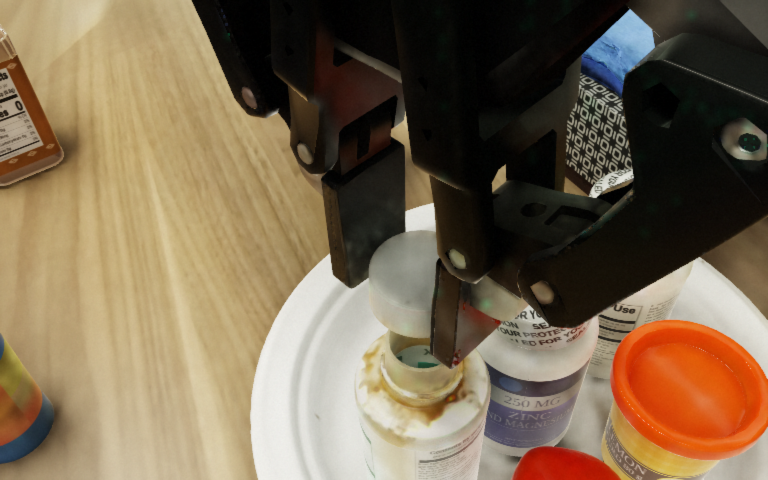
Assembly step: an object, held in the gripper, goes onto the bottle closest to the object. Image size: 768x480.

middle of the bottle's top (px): (422, 339)
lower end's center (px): (420, 295)
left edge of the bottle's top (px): (384, 338)
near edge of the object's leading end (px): (420, 339)
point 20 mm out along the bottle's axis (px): (422, 296)
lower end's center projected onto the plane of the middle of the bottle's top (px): (420, 350)
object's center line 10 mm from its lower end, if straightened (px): (421, 270)

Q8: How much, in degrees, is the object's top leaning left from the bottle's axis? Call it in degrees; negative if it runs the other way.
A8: 0

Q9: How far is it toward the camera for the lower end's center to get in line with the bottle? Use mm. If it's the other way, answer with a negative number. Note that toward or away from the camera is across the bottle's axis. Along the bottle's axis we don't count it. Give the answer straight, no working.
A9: -4
